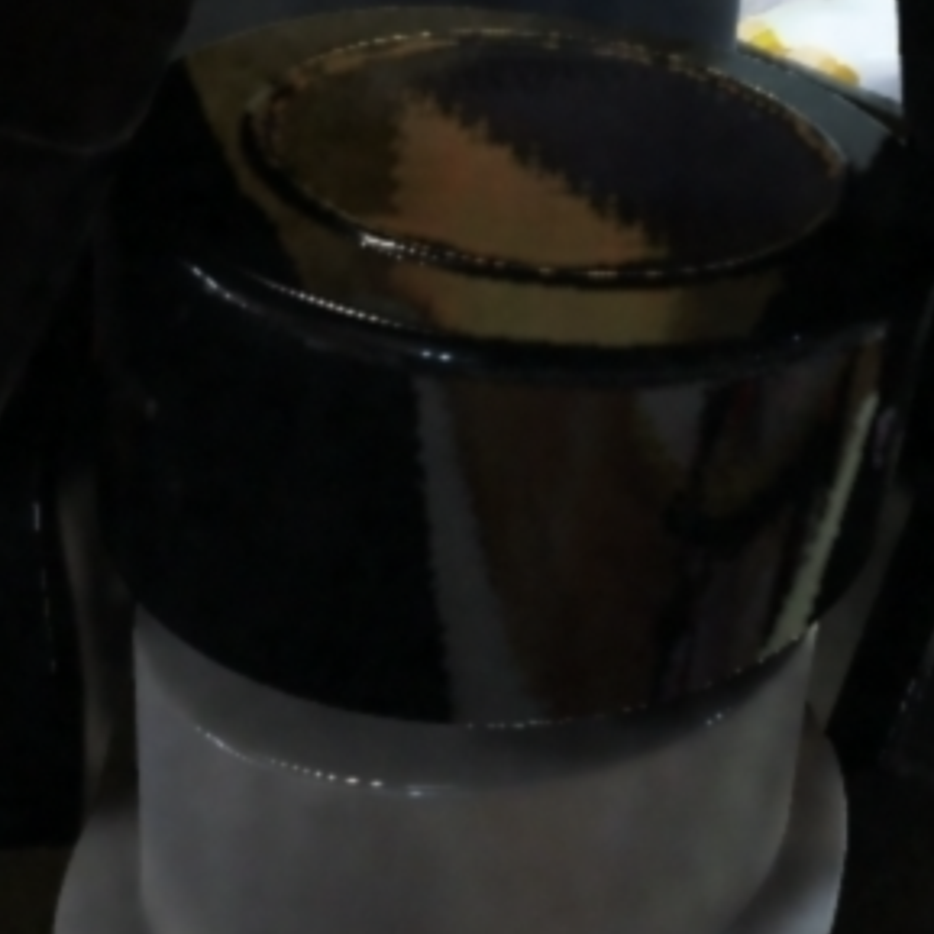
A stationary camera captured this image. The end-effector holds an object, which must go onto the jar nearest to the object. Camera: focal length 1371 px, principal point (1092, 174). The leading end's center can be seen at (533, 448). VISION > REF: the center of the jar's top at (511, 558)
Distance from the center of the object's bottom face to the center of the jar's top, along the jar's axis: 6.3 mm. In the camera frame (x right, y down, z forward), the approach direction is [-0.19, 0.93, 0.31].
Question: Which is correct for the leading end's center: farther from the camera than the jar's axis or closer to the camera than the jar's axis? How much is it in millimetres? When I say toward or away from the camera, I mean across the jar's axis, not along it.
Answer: farther, 3 mm
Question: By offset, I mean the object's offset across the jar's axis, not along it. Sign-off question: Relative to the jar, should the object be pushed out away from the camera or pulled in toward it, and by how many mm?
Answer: In toward the camera, 3 mm
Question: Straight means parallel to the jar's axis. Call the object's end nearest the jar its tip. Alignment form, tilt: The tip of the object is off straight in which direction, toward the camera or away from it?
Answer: The tip is off straight by 5.8° away from the camera.
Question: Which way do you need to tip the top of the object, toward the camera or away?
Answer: away
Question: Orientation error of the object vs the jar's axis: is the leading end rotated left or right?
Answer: left
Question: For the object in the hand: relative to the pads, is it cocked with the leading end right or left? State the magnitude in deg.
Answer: right, 1.0 degrees
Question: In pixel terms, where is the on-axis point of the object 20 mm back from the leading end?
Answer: (570, 166)
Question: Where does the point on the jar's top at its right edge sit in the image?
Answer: (823, 546)
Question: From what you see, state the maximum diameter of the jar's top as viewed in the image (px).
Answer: 691 px
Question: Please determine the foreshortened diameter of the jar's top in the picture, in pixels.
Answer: 385 px
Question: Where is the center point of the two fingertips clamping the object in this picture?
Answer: (482, 701)
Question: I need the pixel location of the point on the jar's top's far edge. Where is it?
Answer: (523, 402)
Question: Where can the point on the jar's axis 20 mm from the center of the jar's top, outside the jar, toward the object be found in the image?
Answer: (530, 267)
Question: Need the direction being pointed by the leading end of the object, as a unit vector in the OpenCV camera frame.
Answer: [-0.26, 0.89, 0.38]
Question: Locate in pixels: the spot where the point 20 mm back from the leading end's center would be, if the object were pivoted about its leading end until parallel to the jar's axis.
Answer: (554, 151)
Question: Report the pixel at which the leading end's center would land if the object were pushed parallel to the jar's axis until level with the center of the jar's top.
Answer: (527, 534)
